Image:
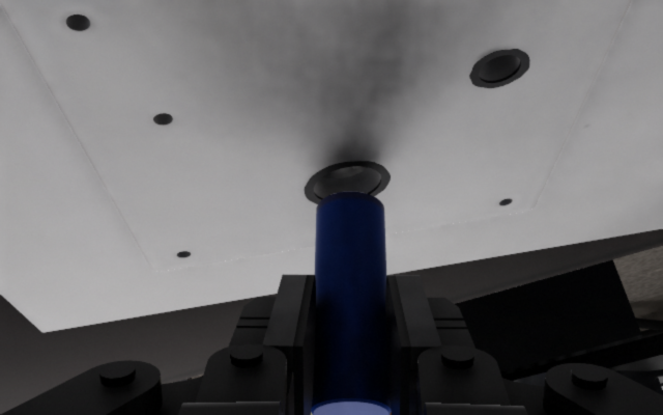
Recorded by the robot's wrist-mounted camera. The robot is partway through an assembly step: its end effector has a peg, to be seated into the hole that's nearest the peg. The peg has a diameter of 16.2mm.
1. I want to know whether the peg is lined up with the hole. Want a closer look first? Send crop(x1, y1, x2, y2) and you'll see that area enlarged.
crop(200, 55, 560, 415)
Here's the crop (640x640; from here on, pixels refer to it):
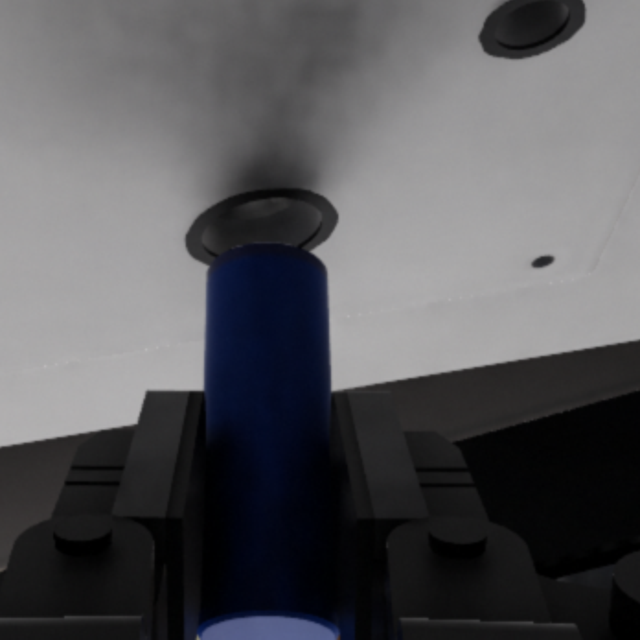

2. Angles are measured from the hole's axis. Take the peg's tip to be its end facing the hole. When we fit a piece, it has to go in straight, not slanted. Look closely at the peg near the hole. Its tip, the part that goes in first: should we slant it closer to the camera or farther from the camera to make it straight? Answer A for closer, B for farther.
A

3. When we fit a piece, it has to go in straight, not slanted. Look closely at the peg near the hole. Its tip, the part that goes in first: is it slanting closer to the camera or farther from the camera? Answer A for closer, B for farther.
B

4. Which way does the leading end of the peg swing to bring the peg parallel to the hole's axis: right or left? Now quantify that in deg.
10° left

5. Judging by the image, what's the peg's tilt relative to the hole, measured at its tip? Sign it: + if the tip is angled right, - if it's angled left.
10°

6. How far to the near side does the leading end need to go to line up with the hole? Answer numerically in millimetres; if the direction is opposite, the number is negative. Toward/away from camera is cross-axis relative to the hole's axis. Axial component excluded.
-4.2

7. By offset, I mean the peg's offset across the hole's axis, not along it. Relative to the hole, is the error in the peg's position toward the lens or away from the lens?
Toward the lens
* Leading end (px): (267, 273)
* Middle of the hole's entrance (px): (262, 231)
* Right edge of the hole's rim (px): (322, 218)
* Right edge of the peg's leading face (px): (327, 269)
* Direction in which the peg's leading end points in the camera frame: [0.01, -0.84, 0.54]
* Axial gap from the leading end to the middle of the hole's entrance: 8.9 mm
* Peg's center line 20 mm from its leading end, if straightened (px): (295, 411)
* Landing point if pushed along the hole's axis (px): (255, 217)
